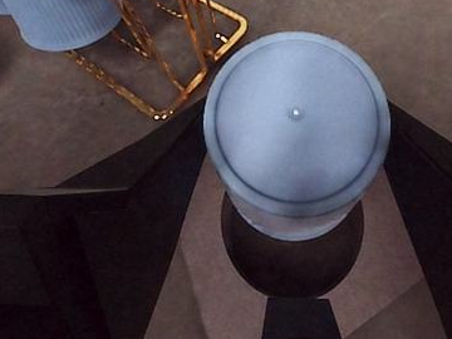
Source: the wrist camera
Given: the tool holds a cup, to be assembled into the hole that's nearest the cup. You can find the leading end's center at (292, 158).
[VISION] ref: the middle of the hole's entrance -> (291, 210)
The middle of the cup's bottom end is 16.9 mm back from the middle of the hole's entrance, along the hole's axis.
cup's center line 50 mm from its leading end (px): (293, 144)
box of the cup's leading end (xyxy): [223, 92, 363, 239]
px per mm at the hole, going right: 1.7
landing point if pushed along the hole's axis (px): (292, 167)
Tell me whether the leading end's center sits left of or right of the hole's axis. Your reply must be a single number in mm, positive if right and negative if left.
0.9
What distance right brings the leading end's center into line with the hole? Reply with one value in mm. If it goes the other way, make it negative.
-0.9
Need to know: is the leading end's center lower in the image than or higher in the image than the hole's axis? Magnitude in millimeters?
higher, 25.2 mm
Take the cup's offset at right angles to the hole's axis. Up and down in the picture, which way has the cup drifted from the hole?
Up
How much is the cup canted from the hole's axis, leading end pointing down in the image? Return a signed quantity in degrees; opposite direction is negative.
-10
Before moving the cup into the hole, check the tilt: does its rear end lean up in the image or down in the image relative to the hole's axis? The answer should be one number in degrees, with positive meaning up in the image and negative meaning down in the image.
-10
